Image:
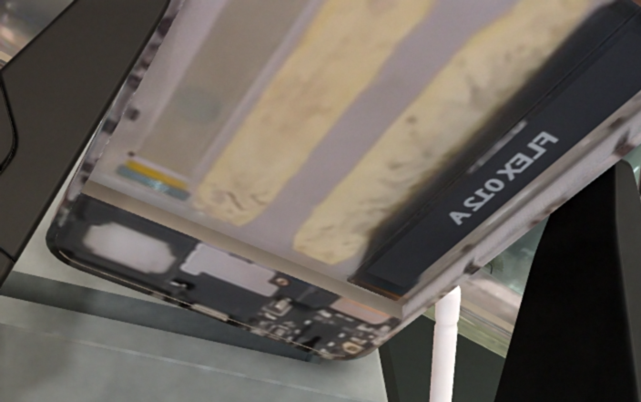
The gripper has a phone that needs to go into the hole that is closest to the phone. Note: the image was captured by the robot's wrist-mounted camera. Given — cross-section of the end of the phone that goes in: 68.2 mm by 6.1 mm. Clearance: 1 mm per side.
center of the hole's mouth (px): (156, 315)
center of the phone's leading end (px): (206, 303)
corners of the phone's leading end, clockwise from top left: (62, 236), (338, 339), (335, 364), (52, 261)
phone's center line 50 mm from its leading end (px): (328, 161)
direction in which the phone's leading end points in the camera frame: [-0.51, 0.52, 0.68]
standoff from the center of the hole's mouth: 6.4 mm
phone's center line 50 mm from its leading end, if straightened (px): (284, 83)
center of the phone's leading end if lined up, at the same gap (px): (164, 291)

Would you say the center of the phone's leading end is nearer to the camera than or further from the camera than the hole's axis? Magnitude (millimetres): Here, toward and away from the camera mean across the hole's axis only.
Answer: further, 0.4 mm

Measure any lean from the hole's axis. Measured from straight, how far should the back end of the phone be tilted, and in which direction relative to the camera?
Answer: 19°, away from the camera

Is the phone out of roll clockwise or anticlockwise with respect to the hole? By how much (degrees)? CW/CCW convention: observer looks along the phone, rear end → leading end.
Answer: clockwise, 1°

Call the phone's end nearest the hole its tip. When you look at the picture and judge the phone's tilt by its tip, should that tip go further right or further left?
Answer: The tip should go further right.

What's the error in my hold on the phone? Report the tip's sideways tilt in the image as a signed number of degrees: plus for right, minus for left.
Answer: -12°
